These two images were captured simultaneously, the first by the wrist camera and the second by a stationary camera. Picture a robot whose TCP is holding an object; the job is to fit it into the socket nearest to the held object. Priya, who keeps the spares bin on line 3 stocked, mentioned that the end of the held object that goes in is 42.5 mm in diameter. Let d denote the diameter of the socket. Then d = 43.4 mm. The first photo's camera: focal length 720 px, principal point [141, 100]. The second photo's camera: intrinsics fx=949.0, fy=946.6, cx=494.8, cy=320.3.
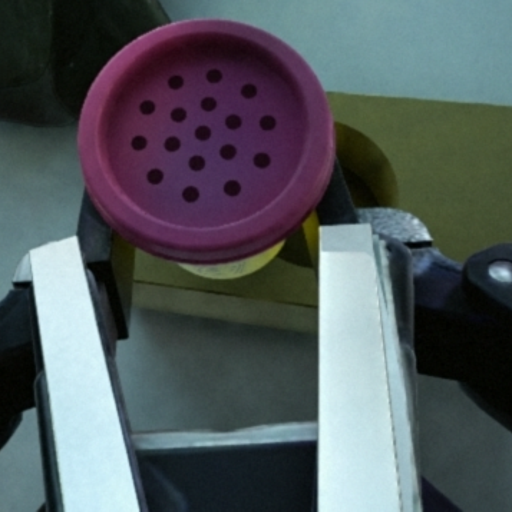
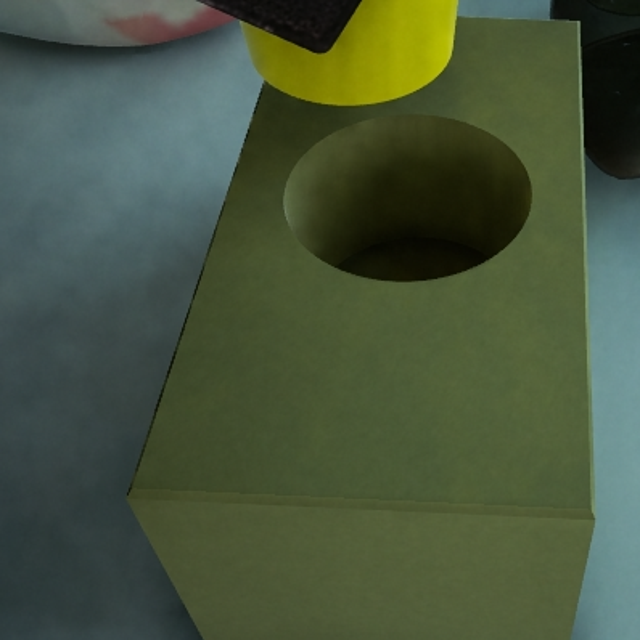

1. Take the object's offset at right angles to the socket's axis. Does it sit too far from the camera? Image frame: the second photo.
Yes.
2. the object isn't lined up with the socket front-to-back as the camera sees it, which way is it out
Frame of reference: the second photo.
back, away from the camera
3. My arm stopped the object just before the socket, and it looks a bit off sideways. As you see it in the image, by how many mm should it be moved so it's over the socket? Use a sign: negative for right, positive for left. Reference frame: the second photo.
-8 mm
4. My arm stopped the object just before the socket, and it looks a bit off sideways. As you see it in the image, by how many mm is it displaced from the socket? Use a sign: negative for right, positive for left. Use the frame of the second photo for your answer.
+8 mm
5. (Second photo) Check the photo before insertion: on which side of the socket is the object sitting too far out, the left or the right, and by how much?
The left, 8 mm
